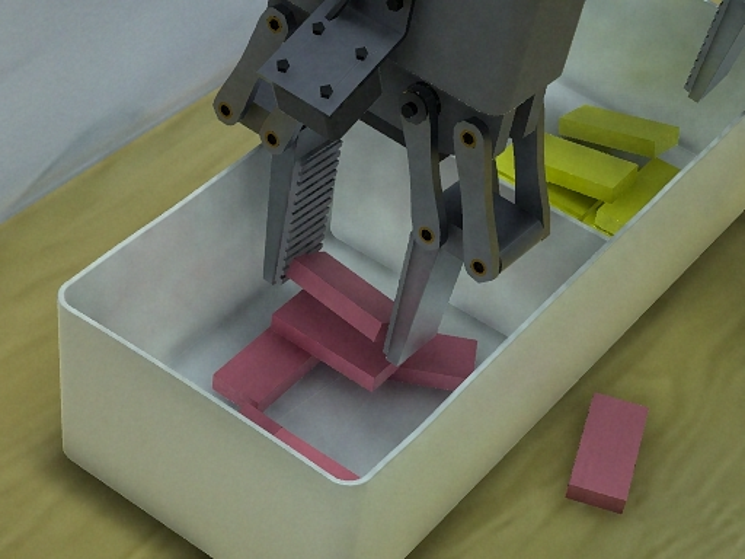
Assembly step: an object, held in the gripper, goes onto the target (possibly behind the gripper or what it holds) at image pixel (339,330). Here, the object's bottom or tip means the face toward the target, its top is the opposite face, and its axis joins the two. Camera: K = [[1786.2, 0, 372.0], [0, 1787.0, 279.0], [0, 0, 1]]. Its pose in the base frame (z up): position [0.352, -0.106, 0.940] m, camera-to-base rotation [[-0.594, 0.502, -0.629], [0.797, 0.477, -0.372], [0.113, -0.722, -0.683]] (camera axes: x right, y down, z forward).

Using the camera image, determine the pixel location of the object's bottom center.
[344, 304]
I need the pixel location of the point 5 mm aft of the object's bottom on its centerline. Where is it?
[350, 291]
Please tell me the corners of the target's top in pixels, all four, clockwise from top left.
[270, 314], [306, 284], [409, 347], [374, 378]
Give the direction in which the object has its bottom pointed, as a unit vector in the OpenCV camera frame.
[-0.37, 0.86, 0.36]
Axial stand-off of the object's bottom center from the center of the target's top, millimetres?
13.2 mm
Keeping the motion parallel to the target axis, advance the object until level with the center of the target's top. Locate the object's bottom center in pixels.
[340, 331]
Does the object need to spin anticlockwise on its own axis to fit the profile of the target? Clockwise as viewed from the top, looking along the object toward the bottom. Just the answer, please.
Yes
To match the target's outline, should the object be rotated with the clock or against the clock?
against
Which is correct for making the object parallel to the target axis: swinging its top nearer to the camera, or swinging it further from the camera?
Nearer
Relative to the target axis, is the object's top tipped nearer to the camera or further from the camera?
Further
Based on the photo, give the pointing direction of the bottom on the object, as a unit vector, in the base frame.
[0.42, -0.02, -0.91]
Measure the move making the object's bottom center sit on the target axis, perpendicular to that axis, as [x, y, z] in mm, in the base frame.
[0.0, -0.4, 0.0]
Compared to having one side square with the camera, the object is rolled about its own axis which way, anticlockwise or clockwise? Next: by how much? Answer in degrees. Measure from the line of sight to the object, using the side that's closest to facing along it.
32° clockwise
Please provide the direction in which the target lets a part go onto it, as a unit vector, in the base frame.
[0.00, 0.00, -1.00]
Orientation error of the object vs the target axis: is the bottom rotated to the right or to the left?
Left
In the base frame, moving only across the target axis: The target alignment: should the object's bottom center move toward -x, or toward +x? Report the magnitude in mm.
0.0 mm
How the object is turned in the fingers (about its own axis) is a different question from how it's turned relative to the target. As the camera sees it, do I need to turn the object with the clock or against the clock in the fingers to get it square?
against
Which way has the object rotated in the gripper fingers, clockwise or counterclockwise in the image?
Clockwise
